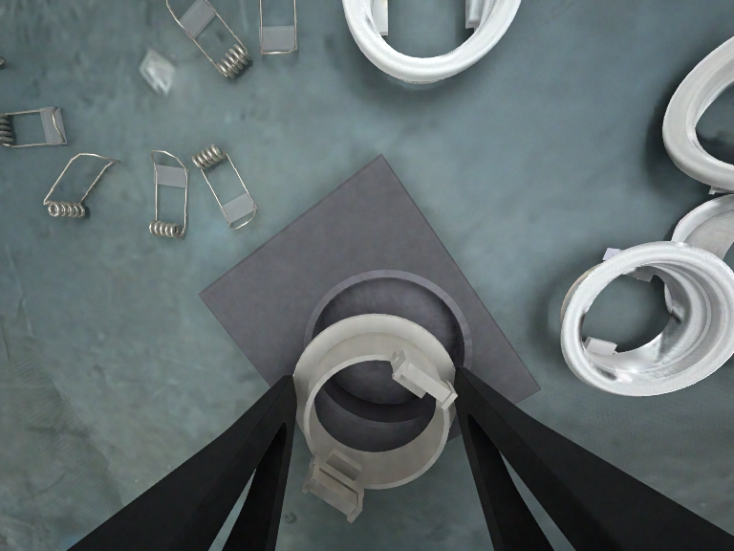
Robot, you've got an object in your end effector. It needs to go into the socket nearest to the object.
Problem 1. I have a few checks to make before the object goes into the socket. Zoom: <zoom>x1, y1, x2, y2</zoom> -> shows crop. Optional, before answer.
<zoom>220, 190, 580, 550</zoom>
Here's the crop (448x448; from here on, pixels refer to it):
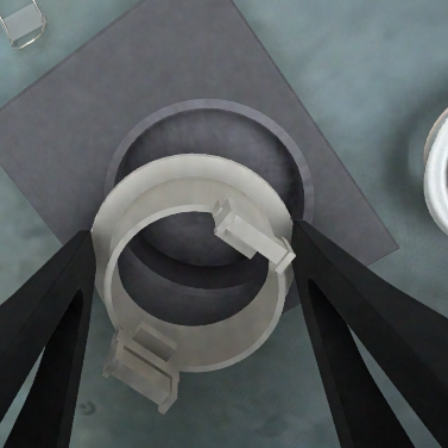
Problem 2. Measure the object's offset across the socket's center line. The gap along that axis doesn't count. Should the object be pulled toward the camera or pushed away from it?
pulled
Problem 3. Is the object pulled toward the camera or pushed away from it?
pushed
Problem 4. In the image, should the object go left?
No
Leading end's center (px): (192, 252)
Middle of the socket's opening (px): (207, 202)
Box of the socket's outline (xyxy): [113, 108, 304, 288]
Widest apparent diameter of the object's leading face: 206 px
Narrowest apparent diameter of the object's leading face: 192 px
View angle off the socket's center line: 24°
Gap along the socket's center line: 15 mm
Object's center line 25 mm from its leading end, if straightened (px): (188, 312)
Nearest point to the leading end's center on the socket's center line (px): (206, 223)
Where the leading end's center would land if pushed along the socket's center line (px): (194, 229)
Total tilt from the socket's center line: 4°
